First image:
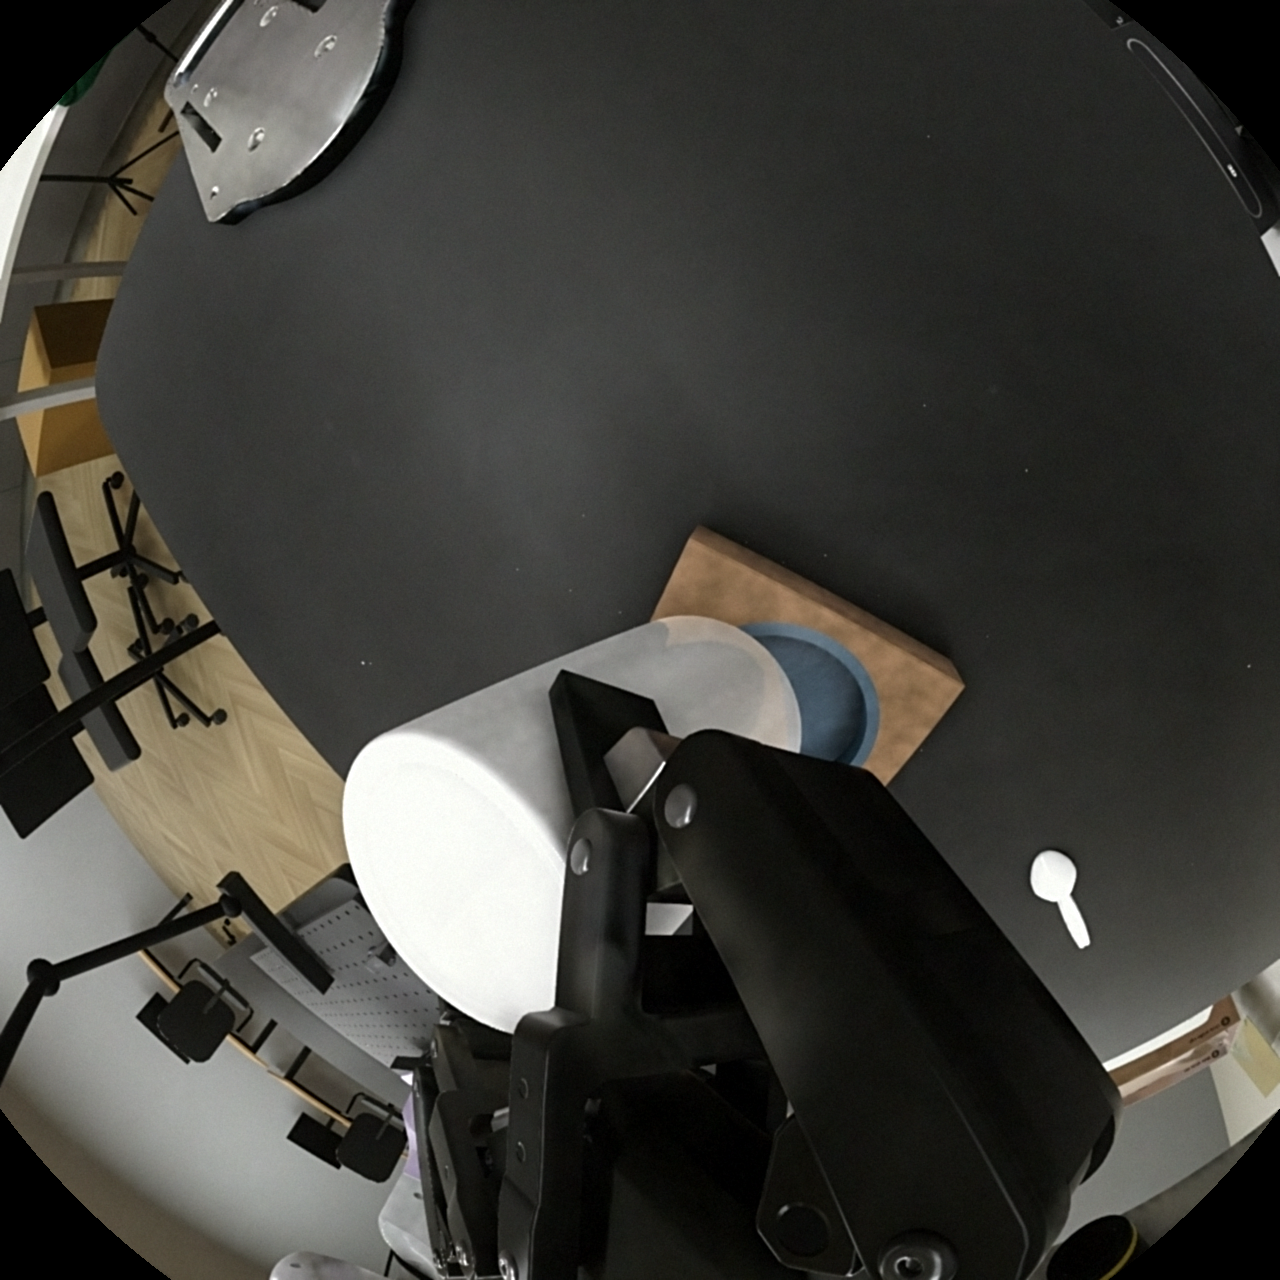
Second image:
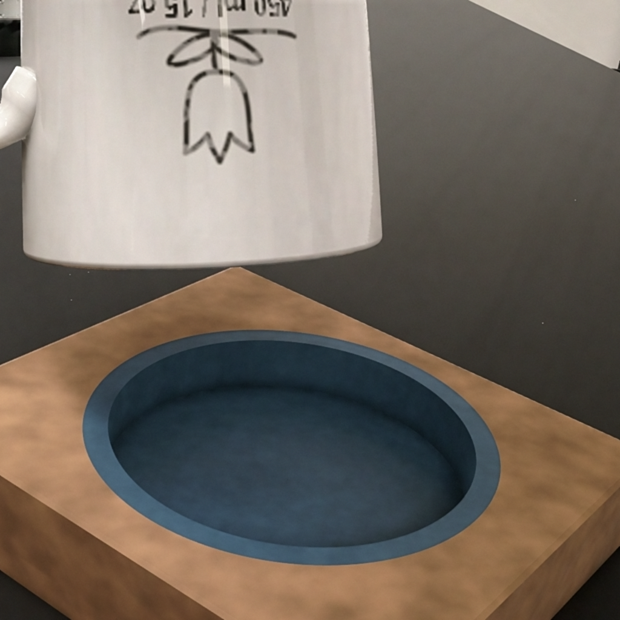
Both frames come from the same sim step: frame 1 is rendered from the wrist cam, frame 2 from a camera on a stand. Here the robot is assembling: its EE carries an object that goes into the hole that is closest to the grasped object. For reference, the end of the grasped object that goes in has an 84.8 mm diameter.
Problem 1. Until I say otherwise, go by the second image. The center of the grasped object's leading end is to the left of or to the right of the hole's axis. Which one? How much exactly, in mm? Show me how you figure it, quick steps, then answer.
Leading end at [205, 246], hole at [294, 430]
Gap along the axis ≈ 33.7 mm
Pushed straight in, it lands at [193, 368]
Its miss has a component of 106.9 px to the left
Scale that way ≈ 4.11 px/mm
Offset = 106.9 / 4.11 = 26.0 mm
=> 26.0 mm left
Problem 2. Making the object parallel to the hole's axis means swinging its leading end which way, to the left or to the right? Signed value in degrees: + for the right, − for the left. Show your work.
Leading end at [205, 246]
50 mm back along its center line: [195, 33]
If it were straight, that would be at [224, 42]
The difference has a component of 33.5 px to the left
At about 4.43 px/mm, that's 33.5 / 4.43 = 7.6 mm
Its back end leans asin(7.6 / 50) = 9° that way, so its leading end points to the right
=> -9
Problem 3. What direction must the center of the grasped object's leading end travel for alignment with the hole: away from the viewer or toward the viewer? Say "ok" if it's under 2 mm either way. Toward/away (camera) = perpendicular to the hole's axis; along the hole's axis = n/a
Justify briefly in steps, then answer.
The second image: leading end at [205, 246], hole at [294, 430]
The first image: leading end at [691, 726], hole at [770, 725]
Let g be the gap along the axis, d the offset away from the second image's camera, and s the offset to the right in the second image
s ≈ -26.0 mm
In the second image it looks 40.5 mm out along the axis: 0.84 g + 0.54 d + 0.03 s = 40.5
In the first image it looks 2.5 mm out along the axis: 0.54 g - 0.83 d - 0.14 s = 2.5
Solving: g = 34.0 mm, d = 23.5 mm
=> Toward
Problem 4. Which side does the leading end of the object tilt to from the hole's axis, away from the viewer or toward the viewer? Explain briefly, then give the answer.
If it were straight, the object would be seen about 65° from end-on
It's seen about 83° from end-on
Its back end leans 83 - 65 = 18° away from the viewer, so its leading end points toward the viewer
=> Toward
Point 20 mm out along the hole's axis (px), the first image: [768, 751]
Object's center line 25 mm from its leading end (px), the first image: [665, 747]
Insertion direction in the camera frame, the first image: [0.24, -0.41, 0.88]
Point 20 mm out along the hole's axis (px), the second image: [304, 357]
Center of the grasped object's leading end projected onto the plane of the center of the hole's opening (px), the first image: [703, 684]
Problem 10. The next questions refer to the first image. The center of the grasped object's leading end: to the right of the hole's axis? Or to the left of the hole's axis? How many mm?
31.8 mm left
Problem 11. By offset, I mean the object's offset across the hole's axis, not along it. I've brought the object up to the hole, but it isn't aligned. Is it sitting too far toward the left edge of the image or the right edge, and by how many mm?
The left edge, 31.8 mm
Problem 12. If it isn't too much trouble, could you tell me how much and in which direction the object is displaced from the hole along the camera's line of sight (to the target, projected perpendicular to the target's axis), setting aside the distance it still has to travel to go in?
15.2 mm toward the camera
